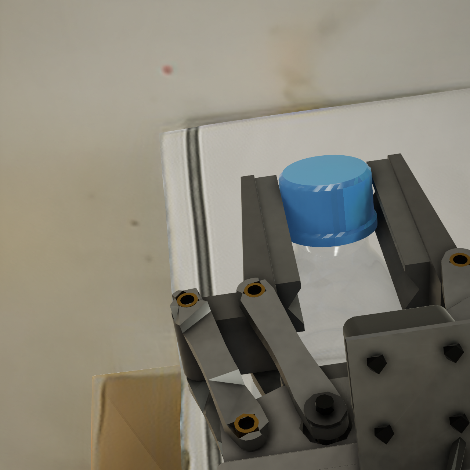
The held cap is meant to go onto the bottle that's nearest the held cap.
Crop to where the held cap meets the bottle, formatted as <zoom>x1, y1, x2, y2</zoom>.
<zoom>230, 130, 420, 320</zoom>
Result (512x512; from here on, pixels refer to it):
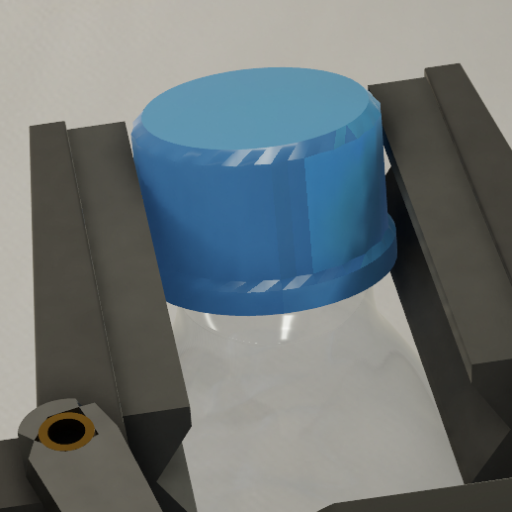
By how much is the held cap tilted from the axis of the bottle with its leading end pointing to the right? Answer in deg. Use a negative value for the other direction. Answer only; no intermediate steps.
0
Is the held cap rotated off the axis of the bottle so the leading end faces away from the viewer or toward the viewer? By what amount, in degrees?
Toward, 22°
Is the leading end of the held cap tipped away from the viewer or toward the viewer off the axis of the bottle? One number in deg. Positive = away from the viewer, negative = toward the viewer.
-22
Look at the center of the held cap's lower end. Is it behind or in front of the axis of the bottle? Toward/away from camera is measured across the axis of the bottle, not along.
In front
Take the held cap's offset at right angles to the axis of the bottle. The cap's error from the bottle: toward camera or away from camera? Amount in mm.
Toward camera, 5.0 mm.
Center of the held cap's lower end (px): [267, 260]
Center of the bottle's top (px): [271, 267]
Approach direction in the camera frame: [0.13, 0.68, 0.72]
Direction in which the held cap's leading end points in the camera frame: [0.12, 0.90, 0.41]
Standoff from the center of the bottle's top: 6.7 mm
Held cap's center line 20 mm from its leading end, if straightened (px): [258, 146]
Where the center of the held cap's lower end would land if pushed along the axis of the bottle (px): [270, 295]
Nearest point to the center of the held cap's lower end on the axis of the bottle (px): [268, 232]
